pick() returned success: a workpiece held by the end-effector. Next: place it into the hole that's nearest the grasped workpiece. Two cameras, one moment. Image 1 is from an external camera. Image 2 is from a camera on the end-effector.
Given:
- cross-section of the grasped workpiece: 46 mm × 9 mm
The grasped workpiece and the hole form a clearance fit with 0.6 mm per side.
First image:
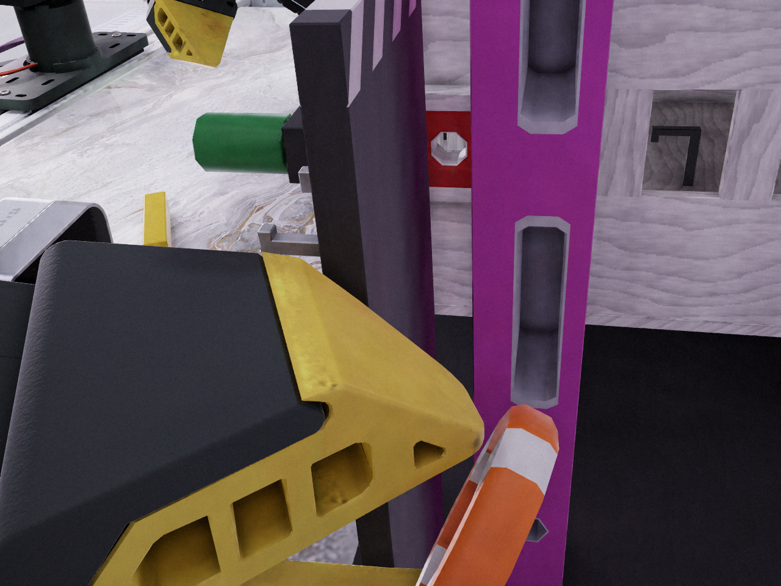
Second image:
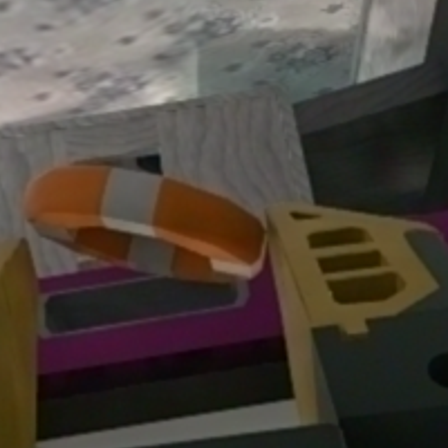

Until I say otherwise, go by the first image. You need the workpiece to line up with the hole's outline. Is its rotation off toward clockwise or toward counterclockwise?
It's off toward clockwise.
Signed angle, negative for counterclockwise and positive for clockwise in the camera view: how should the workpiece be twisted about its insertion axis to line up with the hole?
-21.2°
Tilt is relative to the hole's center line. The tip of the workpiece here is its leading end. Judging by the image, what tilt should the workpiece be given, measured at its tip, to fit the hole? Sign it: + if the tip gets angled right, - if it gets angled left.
-11.1°
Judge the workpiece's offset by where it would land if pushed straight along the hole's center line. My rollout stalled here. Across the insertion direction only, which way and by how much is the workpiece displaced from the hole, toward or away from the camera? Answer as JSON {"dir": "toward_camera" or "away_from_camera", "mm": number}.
{"dir": "away_from_camera", "mm": 7.4}
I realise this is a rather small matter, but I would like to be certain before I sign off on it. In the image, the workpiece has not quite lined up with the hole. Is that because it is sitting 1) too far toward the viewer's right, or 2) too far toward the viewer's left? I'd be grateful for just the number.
2
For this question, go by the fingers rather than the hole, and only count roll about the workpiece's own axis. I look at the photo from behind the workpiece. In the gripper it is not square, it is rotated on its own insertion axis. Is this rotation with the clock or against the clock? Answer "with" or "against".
with
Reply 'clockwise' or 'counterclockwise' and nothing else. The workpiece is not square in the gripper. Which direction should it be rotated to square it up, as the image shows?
counterclockwise
